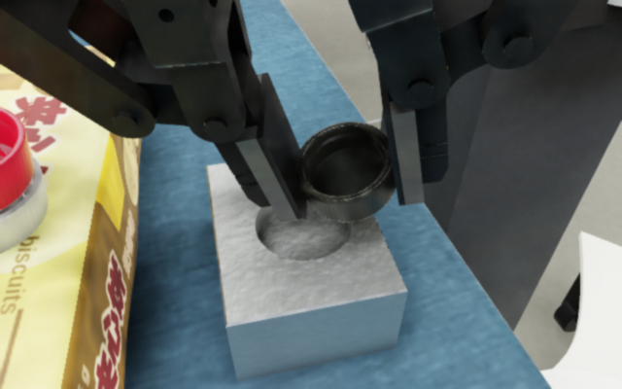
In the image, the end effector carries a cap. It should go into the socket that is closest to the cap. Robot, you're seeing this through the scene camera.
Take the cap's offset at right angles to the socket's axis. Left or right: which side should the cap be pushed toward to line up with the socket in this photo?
left
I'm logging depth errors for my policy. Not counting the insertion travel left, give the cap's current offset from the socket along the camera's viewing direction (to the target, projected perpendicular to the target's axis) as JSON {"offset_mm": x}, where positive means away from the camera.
{"offset_mm": 8.1}
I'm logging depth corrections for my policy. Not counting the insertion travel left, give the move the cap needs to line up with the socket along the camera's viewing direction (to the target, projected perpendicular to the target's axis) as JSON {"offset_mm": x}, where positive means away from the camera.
{"offset_mm": -8.1}
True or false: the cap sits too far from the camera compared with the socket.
True
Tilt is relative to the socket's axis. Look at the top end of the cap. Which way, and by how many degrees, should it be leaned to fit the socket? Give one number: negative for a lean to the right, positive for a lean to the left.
-14°
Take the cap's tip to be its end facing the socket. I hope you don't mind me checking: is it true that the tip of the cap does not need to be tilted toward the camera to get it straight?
No
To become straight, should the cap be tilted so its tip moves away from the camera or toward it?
It should be tilted so its tip moves toward the camera.
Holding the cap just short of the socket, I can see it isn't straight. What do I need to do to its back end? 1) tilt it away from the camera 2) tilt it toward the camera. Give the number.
1
